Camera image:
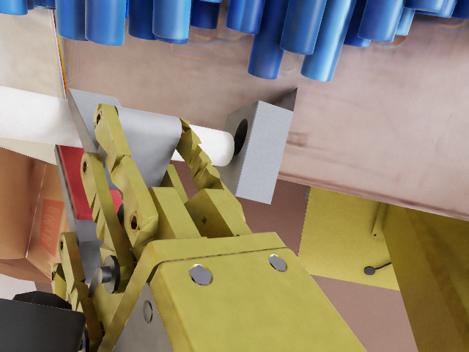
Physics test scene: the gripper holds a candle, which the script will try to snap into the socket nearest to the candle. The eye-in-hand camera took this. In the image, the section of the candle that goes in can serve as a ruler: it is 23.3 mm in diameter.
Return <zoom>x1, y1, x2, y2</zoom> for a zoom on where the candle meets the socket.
<zoom>170, 80, 280, 190</zoom>
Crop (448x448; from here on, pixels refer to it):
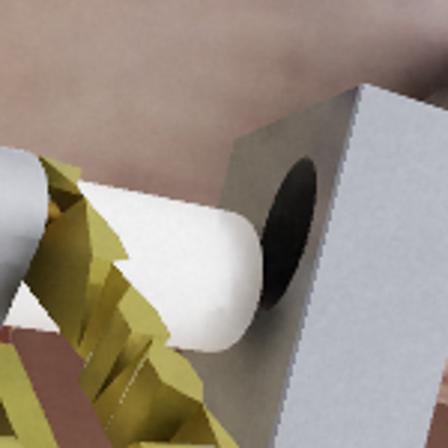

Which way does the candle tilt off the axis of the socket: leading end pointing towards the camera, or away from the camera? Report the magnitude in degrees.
20 degrees away

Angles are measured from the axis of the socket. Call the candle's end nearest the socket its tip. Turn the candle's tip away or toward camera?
toward

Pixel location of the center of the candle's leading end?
(224, 283)

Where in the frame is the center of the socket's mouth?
(284, 233)

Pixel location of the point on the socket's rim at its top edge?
(306, 156)

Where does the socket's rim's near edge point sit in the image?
(307, 238)

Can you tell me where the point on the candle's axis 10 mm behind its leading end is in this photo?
(174, 274)

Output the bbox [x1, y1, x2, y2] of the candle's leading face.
[185, 213, 266, 352]

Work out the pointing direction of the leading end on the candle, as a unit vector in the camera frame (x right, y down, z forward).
[0.80, 0.09, 0.59]

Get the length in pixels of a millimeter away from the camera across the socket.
1.7

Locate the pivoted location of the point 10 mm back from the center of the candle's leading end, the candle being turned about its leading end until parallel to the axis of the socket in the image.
(167, 267)

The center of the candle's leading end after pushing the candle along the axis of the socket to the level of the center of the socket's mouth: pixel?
(260, 293)
